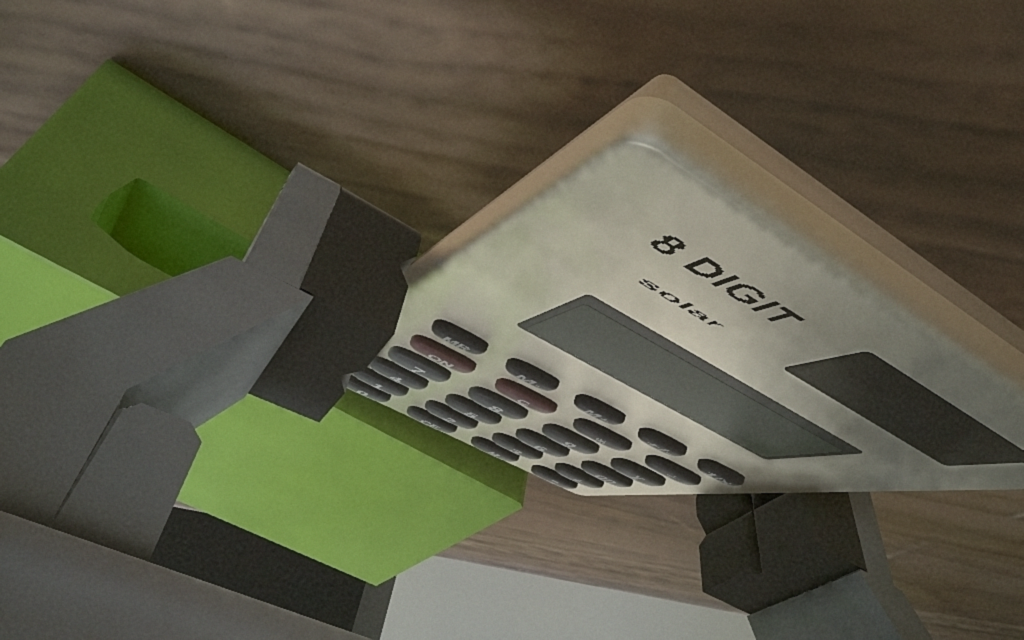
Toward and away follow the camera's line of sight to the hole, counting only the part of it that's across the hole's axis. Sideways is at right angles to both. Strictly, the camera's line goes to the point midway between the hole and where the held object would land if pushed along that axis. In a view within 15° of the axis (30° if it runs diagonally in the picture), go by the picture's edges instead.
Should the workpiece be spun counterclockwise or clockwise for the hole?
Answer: Clockwise

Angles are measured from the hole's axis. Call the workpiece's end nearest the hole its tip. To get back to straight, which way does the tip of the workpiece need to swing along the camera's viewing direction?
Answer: Toward the camera

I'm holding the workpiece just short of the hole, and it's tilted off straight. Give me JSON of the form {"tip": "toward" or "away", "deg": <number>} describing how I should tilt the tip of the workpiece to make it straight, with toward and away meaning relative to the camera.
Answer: {"tip": "toward", "deg": 20}

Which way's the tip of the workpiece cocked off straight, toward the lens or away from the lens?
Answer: Away

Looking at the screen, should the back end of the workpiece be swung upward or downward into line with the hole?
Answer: upward

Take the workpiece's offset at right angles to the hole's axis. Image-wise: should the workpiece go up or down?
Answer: Up
